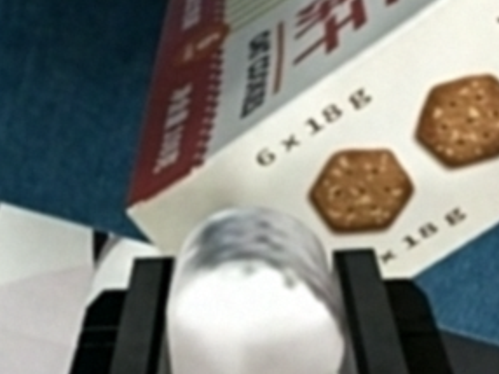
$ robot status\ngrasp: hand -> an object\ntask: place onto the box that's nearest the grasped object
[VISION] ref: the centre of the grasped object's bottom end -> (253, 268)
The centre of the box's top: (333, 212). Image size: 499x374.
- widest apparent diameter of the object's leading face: 151 px
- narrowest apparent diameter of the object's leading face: 124 px
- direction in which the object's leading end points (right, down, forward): [0.06, -0.43, 0.90]
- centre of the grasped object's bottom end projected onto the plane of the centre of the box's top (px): (254, 177)
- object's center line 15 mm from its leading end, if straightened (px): (252, 324)
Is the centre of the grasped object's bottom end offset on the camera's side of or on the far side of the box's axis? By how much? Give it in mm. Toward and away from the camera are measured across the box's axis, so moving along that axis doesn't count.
8.9 mm to the camera's side
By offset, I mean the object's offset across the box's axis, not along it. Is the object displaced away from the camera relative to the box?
No
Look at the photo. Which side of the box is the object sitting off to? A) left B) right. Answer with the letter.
A
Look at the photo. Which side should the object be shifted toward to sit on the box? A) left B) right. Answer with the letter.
B
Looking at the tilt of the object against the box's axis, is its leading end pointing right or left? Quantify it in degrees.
1 degree right
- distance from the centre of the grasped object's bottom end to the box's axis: 17.5 mm
